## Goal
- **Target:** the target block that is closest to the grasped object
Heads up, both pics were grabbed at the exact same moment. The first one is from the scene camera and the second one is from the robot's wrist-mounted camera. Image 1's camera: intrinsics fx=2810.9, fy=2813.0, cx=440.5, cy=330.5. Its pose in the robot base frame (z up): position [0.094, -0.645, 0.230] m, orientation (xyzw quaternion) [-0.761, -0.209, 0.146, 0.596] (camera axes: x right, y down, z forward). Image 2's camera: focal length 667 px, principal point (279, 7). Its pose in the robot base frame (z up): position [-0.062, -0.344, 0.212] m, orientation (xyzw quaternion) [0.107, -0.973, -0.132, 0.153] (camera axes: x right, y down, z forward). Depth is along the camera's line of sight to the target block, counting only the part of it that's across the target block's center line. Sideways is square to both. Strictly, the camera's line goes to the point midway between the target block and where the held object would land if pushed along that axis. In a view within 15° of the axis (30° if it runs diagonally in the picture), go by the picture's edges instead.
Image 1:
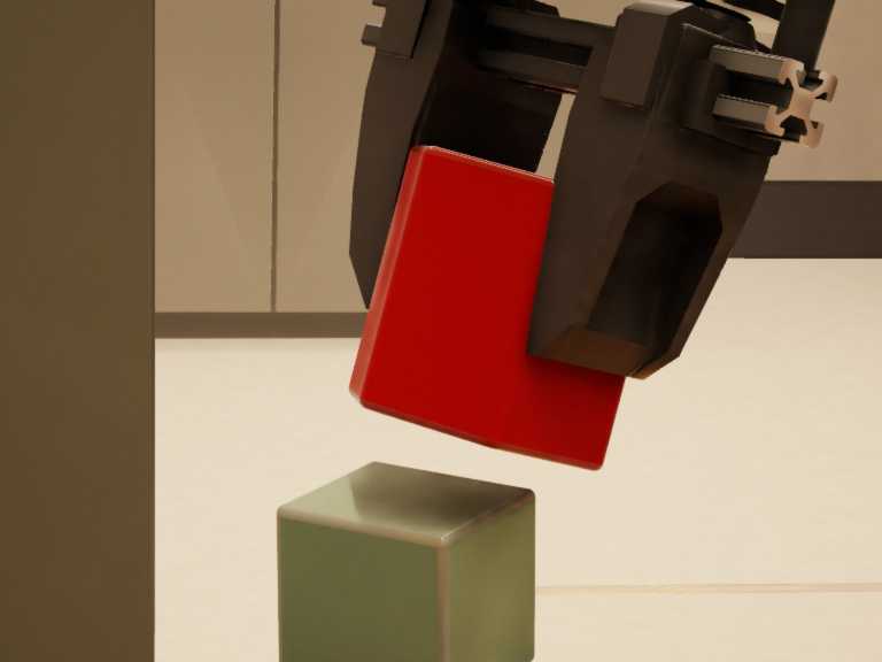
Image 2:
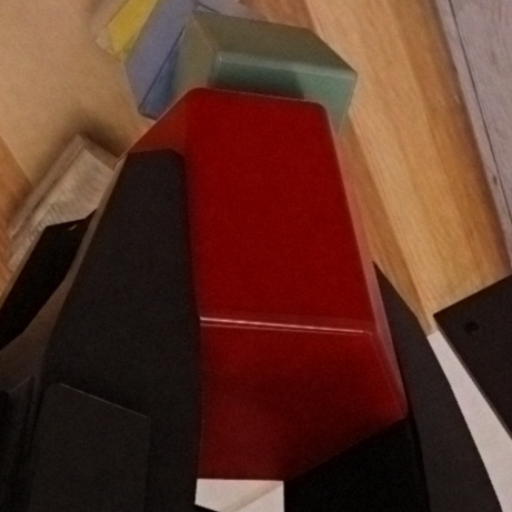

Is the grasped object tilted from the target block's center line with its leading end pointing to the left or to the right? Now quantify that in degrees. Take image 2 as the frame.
16° right

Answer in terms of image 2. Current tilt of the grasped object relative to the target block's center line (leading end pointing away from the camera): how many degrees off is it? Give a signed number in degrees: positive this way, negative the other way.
-10
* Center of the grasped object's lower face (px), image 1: (470, 432)
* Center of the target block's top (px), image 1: (408, 495)
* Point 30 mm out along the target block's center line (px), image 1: (413, 302)
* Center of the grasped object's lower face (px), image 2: (238, 174)
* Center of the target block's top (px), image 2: (272, 133)
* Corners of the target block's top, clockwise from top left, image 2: (215, 51), (362, 74), (323, 205), (180, 194)
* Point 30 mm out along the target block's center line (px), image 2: (324, 225)
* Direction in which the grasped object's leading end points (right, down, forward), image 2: [-0.07, -0.54, 0.84]
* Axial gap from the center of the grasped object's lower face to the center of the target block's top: 10.3 mm
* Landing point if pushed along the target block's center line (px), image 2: (226, 146)
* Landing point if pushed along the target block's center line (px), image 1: (468, 498)
